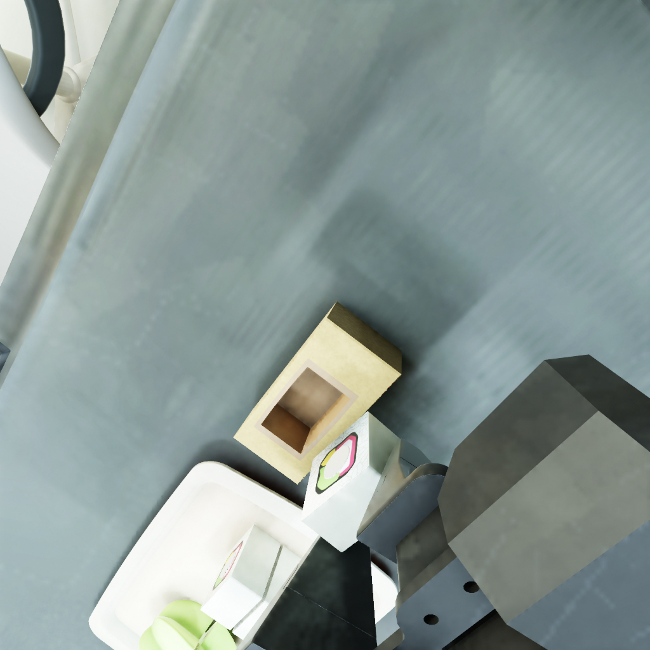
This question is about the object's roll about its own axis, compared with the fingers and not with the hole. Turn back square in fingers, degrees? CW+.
-8°
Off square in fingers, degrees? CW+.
+8°
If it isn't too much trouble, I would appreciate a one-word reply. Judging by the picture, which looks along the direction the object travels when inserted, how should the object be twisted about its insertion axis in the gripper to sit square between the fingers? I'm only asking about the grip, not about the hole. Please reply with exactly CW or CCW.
CCW
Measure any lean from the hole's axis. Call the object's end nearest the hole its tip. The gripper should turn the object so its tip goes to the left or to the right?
So the tip goes to the right.
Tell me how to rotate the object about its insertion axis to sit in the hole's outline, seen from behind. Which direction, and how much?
Counterclockwise, 6 degrees
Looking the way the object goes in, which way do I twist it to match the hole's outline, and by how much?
Counterclockwise, 6°
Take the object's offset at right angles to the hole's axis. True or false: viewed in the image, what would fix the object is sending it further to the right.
False
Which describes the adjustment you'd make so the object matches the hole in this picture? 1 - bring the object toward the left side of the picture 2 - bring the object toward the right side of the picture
1
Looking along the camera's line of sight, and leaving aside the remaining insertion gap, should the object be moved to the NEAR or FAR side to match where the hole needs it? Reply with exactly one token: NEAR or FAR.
NEAR
